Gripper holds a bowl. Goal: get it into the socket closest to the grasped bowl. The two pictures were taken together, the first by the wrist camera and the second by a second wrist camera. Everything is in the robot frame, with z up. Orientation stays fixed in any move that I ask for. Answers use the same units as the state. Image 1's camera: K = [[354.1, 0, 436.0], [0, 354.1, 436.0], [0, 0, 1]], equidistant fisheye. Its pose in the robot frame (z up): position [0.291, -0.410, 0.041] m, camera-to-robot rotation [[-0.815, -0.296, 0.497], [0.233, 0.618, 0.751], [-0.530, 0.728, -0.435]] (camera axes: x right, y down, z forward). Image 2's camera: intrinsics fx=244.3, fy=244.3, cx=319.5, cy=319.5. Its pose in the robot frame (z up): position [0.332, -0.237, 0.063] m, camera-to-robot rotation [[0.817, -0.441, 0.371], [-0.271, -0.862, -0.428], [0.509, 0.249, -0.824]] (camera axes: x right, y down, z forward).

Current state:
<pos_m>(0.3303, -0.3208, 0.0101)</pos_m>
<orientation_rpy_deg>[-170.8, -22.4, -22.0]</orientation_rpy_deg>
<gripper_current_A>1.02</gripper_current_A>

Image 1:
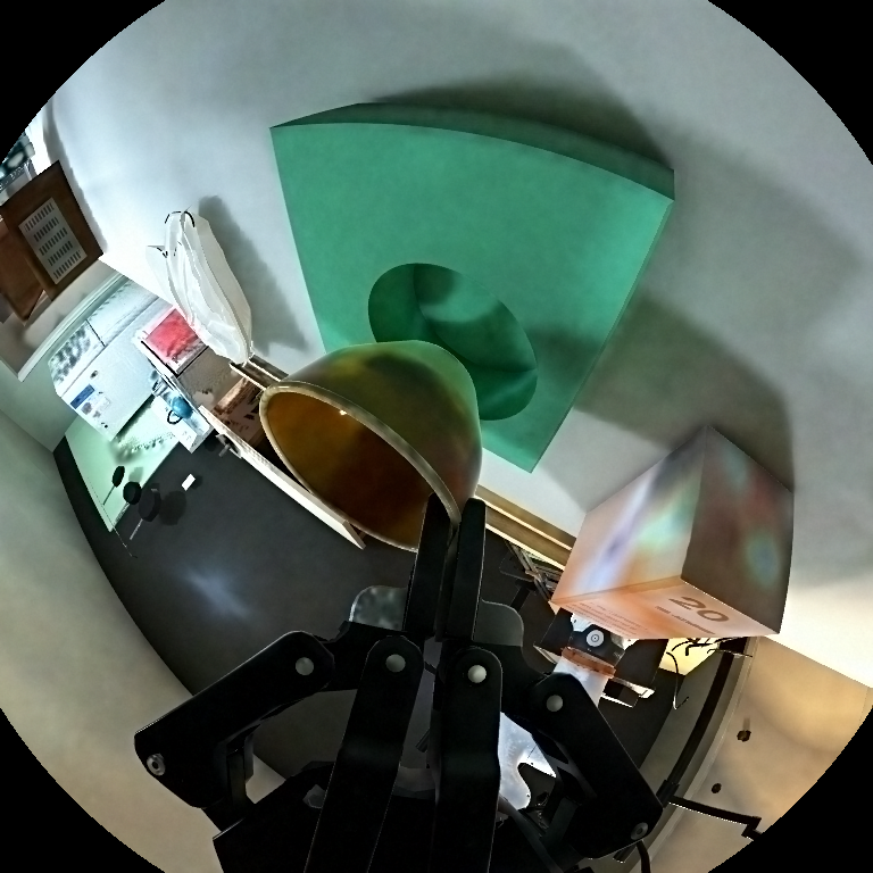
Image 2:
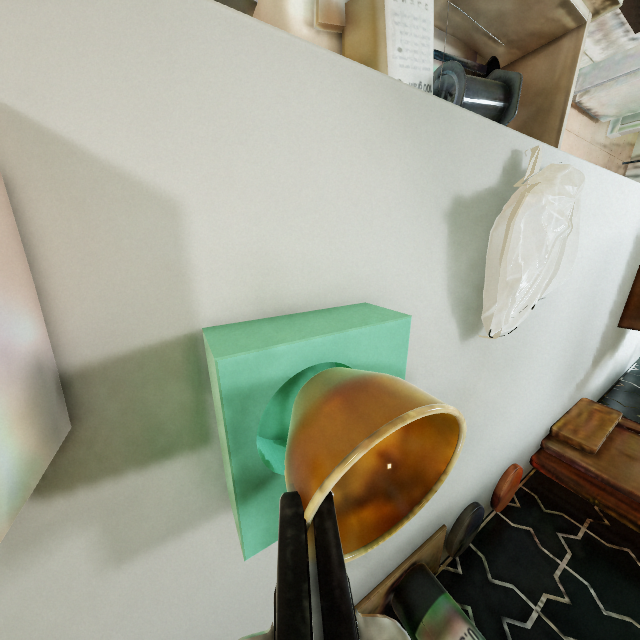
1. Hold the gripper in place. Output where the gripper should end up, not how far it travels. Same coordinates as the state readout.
(0.3303, -0.3208, 0.0101)

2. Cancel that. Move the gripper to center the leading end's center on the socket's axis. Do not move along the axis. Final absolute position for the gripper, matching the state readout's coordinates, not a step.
(0.3228, -0.3346, 0.0101)
